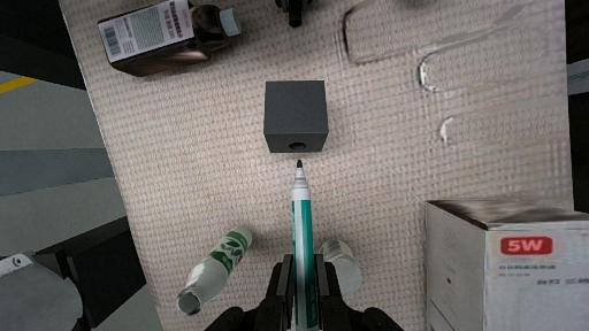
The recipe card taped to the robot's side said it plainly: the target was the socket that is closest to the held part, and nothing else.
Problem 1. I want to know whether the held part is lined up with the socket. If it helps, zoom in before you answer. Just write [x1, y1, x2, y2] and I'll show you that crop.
[240, 120, 370, 250]
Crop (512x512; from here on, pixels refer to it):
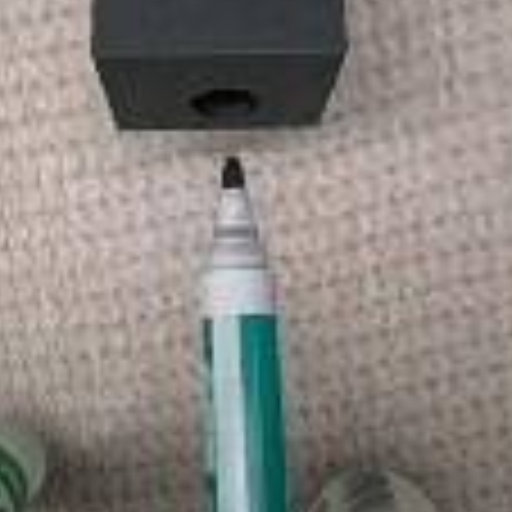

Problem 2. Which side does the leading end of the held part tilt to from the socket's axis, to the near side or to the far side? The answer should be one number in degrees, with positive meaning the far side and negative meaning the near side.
-1.5

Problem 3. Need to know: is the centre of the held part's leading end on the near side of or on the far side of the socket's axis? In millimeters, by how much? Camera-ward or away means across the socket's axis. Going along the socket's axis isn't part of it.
Can't tell exactly from this view: probably between 11 mm to the near side and 1 mm to the far side. A closer look or another angle would help.

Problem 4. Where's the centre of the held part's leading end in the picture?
(231,156)

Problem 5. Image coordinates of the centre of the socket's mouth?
(225,104)

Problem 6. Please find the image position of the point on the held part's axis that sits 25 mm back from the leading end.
(237,266)

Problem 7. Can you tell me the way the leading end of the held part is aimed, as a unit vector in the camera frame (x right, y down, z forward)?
[-0.04, -0.96, 0.29]

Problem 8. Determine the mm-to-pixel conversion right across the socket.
4.2

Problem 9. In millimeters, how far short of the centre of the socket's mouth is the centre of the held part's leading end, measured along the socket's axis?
16 mm

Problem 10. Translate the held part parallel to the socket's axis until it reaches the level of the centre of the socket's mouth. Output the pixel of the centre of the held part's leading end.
(230,91)

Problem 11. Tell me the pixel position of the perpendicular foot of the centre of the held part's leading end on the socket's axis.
(226,166)
